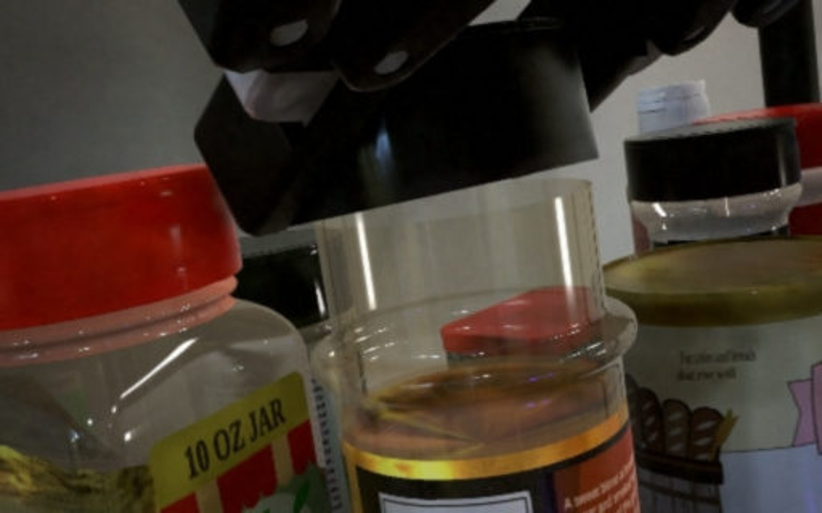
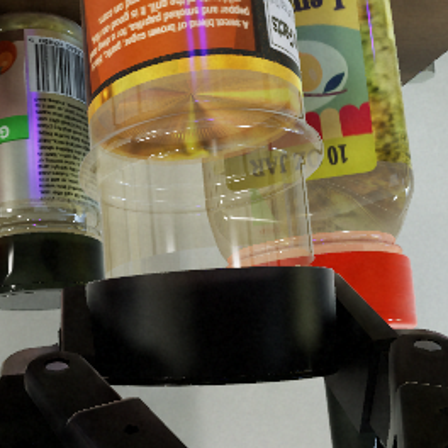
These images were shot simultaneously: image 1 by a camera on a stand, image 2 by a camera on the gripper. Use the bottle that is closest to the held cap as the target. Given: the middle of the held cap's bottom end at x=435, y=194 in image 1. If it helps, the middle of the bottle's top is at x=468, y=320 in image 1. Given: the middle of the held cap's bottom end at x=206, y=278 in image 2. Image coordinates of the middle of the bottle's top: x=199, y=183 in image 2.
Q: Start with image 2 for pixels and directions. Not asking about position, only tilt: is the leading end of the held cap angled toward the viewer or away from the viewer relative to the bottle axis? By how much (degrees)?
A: Toward, 7°
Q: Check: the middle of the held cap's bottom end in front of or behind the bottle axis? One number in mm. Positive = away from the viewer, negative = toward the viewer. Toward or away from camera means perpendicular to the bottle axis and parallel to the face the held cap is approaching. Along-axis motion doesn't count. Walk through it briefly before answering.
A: Image 2: leading end at x=206, y=278, bottle at x=199, y=183
Image 1: leading end at x=435, y=194, bottle at x=468, y=320
Let g be the gap along the axis, d the offset away from image 2's camera, and s the offset to the right in image 2
s ≈ -0.4 mm
In image 2 it looks 21.7 mm out along the axis: 0.95 g + 0.31 d = 21.7
In image 1 it looks -2.6 mm across the axis (right is positive): -0.82 d - 0.57 s = -2.6
Solving: g = 21.7 mm, d = 3.4 mm
So: 3.4
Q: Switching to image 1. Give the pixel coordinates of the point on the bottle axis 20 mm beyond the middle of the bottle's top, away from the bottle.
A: x=452, y=204
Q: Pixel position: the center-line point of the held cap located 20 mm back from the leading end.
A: x=409, y=78
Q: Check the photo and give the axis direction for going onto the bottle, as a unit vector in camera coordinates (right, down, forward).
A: [0.15, 0.98, 0.15]
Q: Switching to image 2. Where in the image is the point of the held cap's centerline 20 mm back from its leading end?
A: x=210, y=365
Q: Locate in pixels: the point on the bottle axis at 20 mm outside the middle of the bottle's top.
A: x=207, y=268
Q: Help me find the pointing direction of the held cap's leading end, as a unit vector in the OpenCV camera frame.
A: [-0.05, -1.00, 0.04]
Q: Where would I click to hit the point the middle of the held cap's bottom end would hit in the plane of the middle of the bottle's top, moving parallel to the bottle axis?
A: x=197, y=188
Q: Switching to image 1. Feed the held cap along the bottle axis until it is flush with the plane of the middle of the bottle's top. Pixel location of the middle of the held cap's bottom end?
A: x=453, y=319
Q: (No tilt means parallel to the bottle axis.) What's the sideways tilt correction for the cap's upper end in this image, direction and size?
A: Right, 4°
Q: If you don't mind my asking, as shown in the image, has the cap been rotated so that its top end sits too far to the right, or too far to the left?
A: Its top end sits 4° too far to the left.
